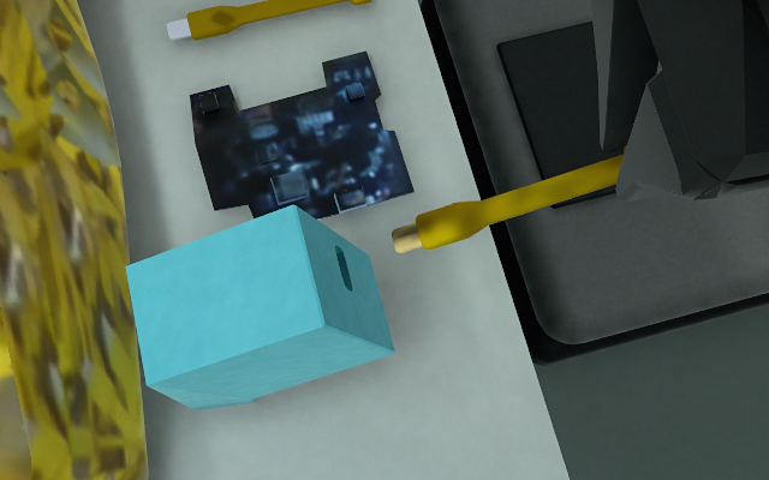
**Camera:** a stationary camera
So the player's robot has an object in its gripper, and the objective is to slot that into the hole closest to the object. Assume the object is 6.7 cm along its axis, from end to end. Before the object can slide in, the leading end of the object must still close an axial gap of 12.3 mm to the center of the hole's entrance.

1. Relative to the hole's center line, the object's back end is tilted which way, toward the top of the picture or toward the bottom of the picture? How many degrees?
1° down
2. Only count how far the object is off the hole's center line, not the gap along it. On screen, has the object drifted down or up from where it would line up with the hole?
Up
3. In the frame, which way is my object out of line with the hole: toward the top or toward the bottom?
top
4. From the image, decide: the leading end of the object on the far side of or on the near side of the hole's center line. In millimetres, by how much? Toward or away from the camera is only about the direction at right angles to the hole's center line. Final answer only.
8.1 mm to the far side
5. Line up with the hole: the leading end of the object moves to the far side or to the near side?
Near side
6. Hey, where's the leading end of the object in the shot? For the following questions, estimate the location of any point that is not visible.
(394, 242)
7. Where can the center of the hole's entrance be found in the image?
(343, 267)
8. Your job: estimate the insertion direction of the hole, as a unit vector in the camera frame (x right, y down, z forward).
[-0.92, 0.32, 0.21]
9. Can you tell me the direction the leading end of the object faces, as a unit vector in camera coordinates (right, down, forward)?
[-0.93, 0.30, 0.22]
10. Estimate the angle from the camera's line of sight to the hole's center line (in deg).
75
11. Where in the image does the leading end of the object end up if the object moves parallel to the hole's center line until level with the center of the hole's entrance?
(349, 258)
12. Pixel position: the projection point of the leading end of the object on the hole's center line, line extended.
(390, 251)
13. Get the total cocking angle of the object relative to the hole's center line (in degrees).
1
